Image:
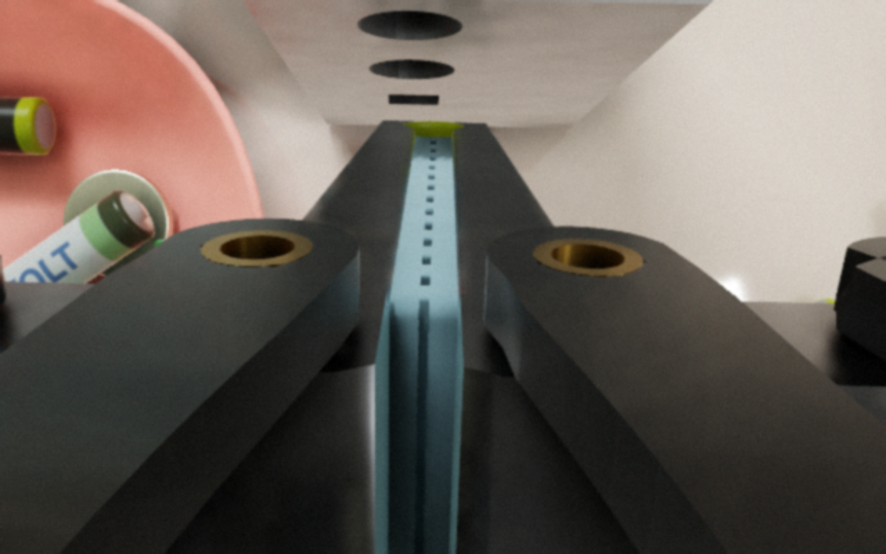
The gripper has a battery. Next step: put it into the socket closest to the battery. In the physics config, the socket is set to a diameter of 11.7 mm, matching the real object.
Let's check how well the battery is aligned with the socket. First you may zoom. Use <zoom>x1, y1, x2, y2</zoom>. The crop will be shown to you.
<zoom>350, 0, 580, 230</zoom>
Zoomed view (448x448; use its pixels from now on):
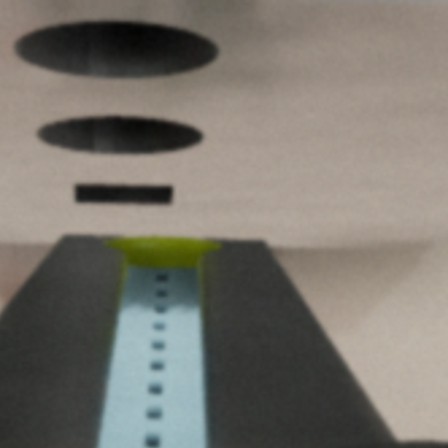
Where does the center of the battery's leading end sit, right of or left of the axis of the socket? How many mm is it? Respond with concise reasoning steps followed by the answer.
Leading end at [161, 246], socket at [120, 136]
Gap along the axis ≈ 8.3 mm
Pushed straight in, it lands at [162, 125]
Its miss has a component of 42.1 px right
Scale that way ≈ 14.46 px/mm
Offset = 42.1 / 14.46 = 2.9 mm
Final answer: Right, 2.9 mm
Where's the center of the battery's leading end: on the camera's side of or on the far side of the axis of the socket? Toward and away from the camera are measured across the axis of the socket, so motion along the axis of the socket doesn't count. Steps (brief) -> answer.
Leading end at [161, 246], socket at [120, 136]
Gap along the axis ≈ 8.3 mm
Pushed straight in, it lands at [162, 125]
Its miss has a component of 11.8 px towards the camera
Scale that way ≈ 3.33 px/mm
Offset = 11.8 / 3.33 = 3.5 mm
Final answer: Camera's side
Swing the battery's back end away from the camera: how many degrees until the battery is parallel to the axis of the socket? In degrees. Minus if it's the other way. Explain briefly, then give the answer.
If it were straight, the battery would be seen about 81° from end-on
It's seen about 80° from end-on
Its back end leans 81 - 80 = 1° towards the camera, so its leading end points away from the camera
Final answer: 1
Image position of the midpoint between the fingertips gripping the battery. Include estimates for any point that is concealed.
[159, 414]
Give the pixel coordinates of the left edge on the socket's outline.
[36, 135]
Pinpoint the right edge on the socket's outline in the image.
[204, 137]
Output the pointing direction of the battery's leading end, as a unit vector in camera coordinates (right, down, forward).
[0.01, -1.00, 0.00]
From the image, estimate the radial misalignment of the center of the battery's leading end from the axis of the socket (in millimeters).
4.6 mm
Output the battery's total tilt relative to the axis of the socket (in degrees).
1°
